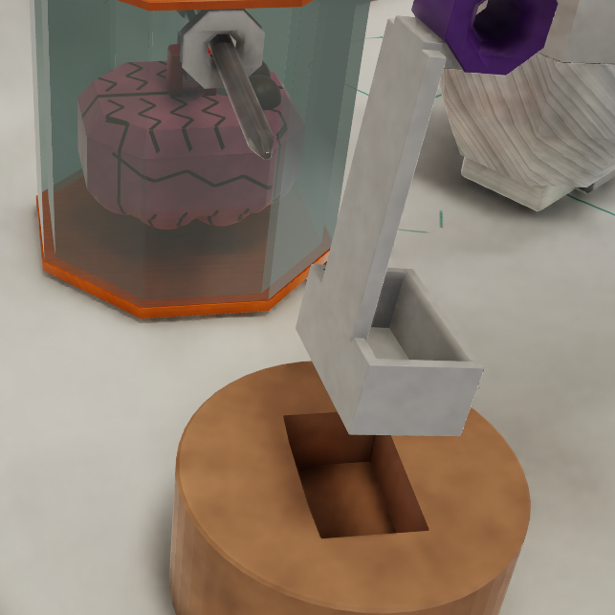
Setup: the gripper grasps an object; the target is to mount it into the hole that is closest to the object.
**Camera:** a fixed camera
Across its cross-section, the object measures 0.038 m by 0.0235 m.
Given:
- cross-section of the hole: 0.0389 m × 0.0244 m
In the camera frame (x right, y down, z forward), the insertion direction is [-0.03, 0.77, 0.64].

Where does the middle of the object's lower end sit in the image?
(373, 380)
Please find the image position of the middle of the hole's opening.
(351, 470)
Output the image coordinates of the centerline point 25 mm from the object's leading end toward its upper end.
(404, 272)
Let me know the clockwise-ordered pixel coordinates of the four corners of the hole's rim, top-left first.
(280, 415), (380, 409), (429, 530), (318, 538)
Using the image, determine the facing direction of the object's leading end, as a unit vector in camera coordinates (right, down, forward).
[-0.14, 0.84, 0.53]
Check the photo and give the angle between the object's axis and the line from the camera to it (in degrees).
59.4
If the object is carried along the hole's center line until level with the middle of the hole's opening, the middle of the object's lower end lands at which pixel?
(351, 491)
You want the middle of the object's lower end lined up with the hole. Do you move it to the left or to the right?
left
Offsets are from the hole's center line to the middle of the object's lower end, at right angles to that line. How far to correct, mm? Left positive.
0.9 mm
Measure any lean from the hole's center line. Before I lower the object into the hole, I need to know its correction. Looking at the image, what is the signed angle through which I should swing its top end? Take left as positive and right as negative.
4.5°
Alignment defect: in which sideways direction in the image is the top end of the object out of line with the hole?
Right
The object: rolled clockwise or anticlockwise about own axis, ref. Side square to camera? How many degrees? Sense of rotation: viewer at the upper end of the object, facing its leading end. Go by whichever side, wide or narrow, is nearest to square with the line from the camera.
27.3 deg anticlockwise
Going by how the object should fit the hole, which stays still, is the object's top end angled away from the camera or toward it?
The top end is angled 8.5 degrees away from the camera.
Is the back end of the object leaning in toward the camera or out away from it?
away
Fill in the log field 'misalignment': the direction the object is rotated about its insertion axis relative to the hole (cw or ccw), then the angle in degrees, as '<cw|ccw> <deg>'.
ccw 2.1
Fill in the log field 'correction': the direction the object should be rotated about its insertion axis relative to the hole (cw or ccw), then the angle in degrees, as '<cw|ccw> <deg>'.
cw 2.1
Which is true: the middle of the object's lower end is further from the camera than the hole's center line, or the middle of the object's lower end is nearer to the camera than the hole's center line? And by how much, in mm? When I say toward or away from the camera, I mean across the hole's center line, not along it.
6.6 mm nearer
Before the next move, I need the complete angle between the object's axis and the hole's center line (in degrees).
9.6
